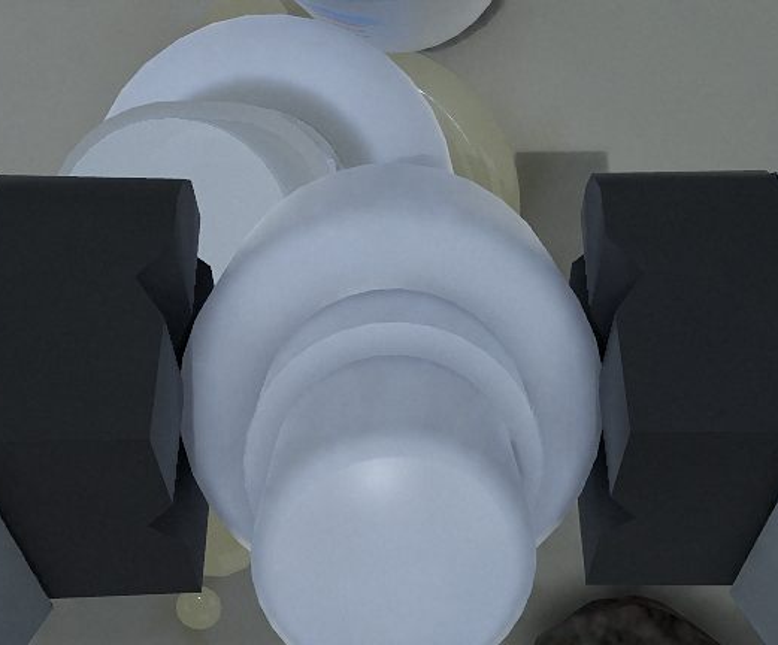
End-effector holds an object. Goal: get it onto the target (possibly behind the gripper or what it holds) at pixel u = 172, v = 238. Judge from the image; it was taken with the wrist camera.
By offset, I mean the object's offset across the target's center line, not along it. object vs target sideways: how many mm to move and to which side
14.1 mm, left
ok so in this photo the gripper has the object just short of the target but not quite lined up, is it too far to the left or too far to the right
too far to the right
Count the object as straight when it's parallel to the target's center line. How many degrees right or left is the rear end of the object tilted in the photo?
2° right.
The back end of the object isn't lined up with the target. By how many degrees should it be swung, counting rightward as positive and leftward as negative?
-2°
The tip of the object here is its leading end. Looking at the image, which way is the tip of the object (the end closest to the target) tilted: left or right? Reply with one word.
left
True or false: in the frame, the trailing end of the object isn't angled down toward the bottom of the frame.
False
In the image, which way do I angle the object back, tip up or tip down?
Tip down
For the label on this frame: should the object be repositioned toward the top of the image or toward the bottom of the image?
Top
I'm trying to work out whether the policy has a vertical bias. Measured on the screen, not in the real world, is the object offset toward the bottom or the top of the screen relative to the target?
Bottom
